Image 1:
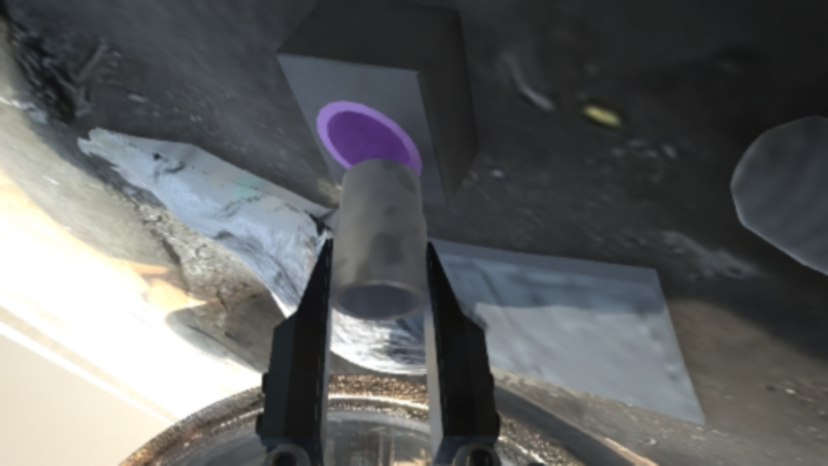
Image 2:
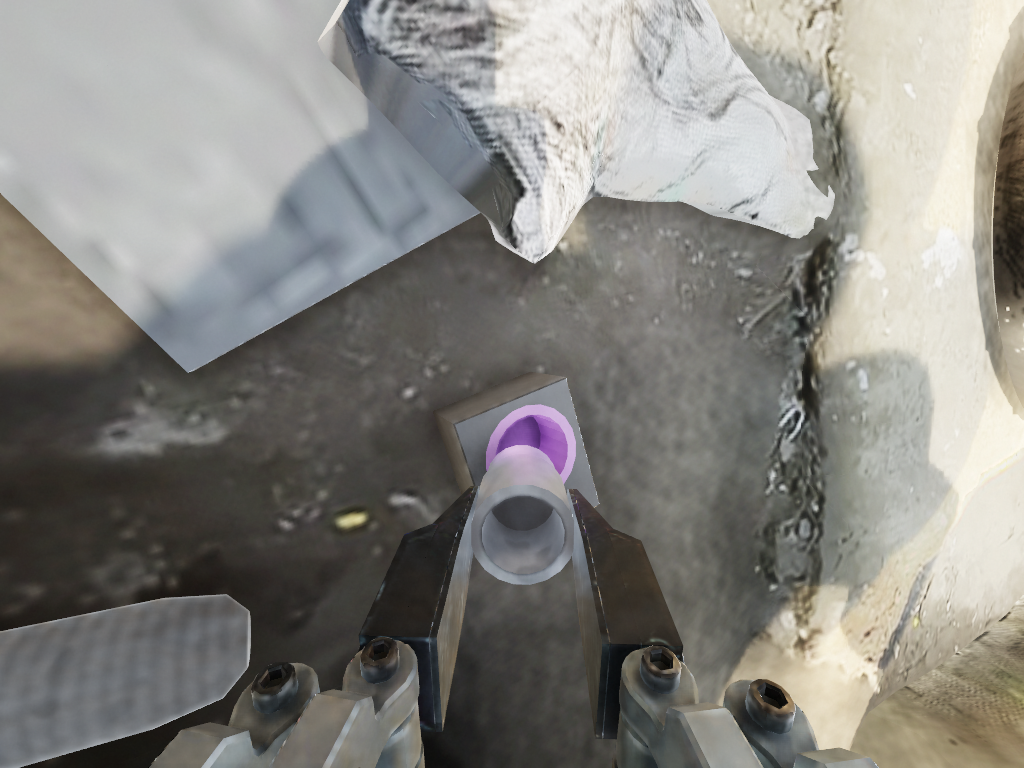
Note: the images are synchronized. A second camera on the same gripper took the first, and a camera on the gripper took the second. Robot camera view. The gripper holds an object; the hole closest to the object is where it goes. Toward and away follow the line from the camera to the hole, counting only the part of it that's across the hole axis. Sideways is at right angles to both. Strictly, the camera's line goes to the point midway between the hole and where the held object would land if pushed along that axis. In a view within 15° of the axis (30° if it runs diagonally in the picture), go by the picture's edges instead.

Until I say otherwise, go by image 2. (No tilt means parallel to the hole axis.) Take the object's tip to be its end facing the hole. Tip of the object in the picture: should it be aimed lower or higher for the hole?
lower
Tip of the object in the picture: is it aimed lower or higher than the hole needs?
higher
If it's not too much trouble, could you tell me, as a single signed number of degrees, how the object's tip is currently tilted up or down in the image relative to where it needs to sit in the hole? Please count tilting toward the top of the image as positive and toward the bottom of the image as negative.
+15.5°
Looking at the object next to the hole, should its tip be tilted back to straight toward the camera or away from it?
Its tip should be tilted back toward the camera.
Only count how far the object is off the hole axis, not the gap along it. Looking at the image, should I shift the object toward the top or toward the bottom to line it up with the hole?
Shift it toward the top of the image.
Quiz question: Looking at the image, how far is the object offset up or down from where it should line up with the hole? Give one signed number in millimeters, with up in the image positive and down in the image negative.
-9.4 mm
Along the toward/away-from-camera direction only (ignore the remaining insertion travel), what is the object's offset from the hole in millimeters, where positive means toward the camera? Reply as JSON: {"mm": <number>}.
{"mm": 7.1}
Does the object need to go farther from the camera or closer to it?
Farther from the camera, by 7.1 mm.
